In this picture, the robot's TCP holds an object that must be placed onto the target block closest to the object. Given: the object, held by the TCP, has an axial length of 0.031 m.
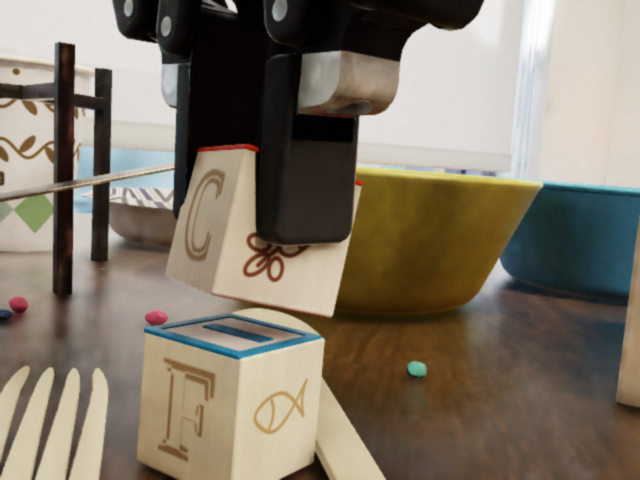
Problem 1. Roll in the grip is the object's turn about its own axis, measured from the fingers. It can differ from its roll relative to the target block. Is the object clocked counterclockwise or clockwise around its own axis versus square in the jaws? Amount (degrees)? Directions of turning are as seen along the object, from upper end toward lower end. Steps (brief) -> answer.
Across its lower end, its midline runs from (185, 284) to (301, 307)
Square in the fingers, that would run from (191, 286) to (294, 304)
So it's rolled about 11° clockwise
=> clockwise, 11°

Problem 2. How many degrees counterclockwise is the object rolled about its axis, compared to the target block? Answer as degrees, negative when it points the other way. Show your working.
Across its lower end, its midline runs from (185, 284) to (301, 307)
Matched to the target block, that would run from (201, 290) to (284, 301)
So it's rolled about 24° clockwise
=> -24

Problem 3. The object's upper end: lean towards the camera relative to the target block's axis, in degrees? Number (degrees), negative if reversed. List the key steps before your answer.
Lower end at (246, 296)
10 mm back along its center line: (256, 252)
If it were straight, that would be at (249, 252)
The difference has a component of 0.8 px farther from the camera
At about 0.62 px/mm, that's 0.8 / 0.62 = 1.3 mm
Its upper end leans asin(1.3 / 10) = 7° that way, so its lower end points closer to the camera
=> -7

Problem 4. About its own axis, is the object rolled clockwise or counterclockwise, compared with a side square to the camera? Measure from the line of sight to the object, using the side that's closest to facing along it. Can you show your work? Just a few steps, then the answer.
Across its lower end, its midline runs from (185, 284) to (301, 307)
Square to the camera, that would run from (181, 281) to (310, 311)
So it's rolled about 27° counterclockwise
=> counterclockwise

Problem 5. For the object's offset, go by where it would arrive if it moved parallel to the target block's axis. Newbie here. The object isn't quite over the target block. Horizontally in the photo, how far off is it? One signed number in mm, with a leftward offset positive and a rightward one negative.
-1.8 mm

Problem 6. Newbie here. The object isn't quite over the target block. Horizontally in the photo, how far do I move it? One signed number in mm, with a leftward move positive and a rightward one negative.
+1.8 mm

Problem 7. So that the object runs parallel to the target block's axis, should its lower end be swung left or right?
right

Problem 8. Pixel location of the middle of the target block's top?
(235, 331)

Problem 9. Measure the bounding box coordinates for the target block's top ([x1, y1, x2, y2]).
[141, 310, 326, 357]

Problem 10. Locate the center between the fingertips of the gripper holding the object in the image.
(256, 232)

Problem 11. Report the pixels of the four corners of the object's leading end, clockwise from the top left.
(163, 274), (273, 296), (333, 318), (211, 295)

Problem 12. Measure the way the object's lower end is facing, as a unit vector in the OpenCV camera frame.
[-0.23, 0.97, -0.03]

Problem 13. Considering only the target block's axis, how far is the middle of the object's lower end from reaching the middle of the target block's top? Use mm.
7.6 mm

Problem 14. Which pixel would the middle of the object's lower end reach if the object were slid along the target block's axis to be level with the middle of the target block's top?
(243, 329)
